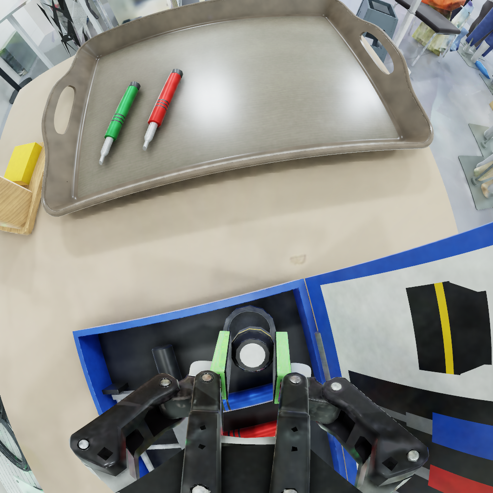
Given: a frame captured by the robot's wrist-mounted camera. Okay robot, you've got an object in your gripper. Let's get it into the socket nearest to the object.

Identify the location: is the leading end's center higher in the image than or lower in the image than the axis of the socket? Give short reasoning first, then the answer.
Leading end at (253, 346), socket at (249, 332)
Gap along the axis ≈ 12.4 mm
Pushed straight in, it lands at (253, 342)
Its miss has a component of 10.2 px toward the bottom of the picture
Scale that way ≈ 1.32 px/mm
Offset = 10.2 / 1.32 = 7.7 mm
Final answer: Lower

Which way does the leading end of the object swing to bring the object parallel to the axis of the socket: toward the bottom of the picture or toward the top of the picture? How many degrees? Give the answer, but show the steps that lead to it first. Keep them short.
Leading end at (253, 346)
20 mm back along its center line: (252, 353)
If it were straight, that would be at (253, 353)
The difference has a component of 0.3 px toward the top of the picture
At about 1.55 px/mm, that's 0.3 / 1.55 = 0.2 mm
Its rear end leans asin(0.2 / 20) = 1° that way, so its leading end points toward the bottom of the picture
Final answer: Up, 1 degree
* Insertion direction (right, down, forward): [0.03, 0.16, 0.99]
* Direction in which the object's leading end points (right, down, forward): [0.05, 0.17, 0.98]
